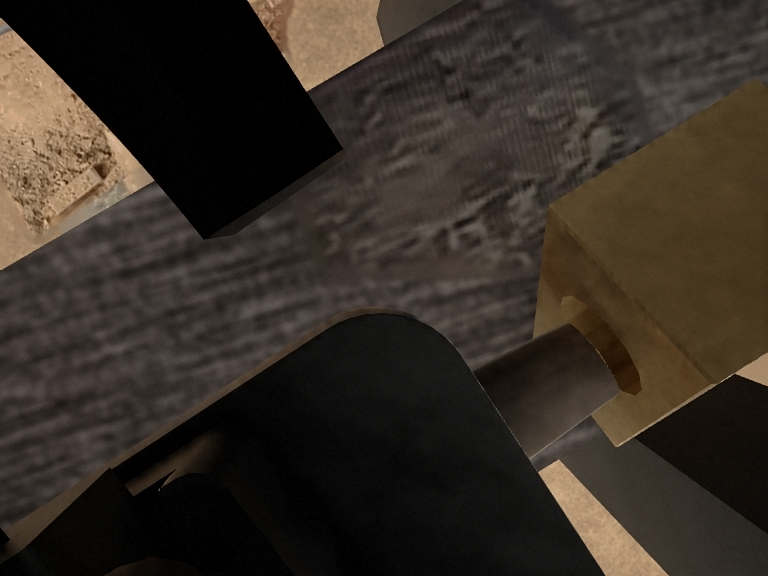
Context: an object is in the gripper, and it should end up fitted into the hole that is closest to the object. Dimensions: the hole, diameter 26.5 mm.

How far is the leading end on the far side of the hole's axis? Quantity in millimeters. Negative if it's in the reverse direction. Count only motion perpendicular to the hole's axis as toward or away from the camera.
-7.5
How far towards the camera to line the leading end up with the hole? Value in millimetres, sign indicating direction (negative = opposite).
-7.5
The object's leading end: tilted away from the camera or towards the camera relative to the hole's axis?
Towards
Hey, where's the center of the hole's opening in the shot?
(597, 344)
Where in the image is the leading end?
(599, 352)
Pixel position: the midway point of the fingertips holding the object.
(396, 477)
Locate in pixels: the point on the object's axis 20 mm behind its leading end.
(518, 401)
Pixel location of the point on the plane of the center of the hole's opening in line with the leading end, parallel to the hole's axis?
(611, 344)
